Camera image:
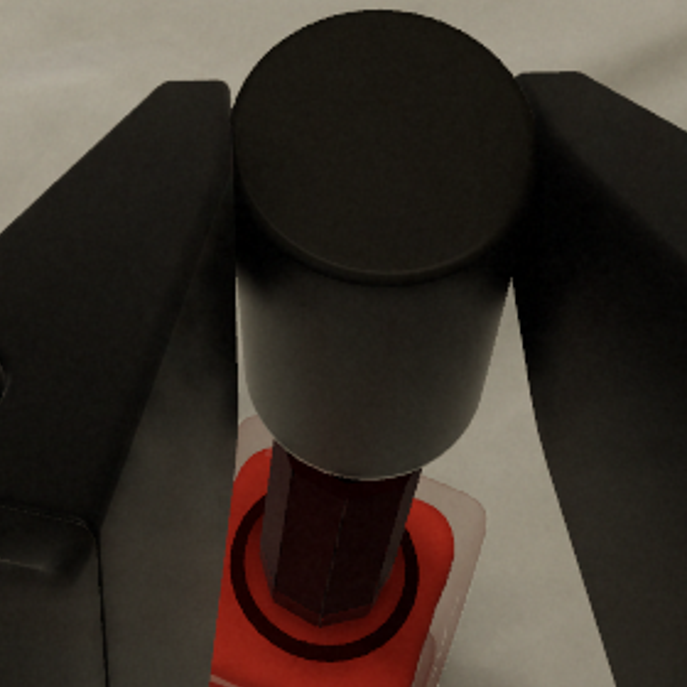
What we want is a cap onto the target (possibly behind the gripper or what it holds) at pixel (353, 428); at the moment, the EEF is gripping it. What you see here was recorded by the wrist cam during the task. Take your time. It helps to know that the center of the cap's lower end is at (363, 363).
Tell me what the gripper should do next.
Tilt the cap's upper end 2.5° right and 6.8° to the far side, pivoting on its lower end. Move the cap 6 mm to the far side. Then push it straight on.
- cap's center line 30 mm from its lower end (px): (378, 175)
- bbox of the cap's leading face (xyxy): [244, 253, 483, 480]
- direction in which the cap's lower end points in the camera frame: [0.07, 0.51, 0.86]
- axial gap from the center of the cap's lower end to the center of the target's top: 24 mm
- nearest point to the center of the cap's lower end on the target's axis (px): (382, 291)
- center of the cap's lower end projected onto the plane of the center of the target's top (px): (336, 493)
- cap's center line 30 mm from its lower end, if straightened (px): (412, 126)
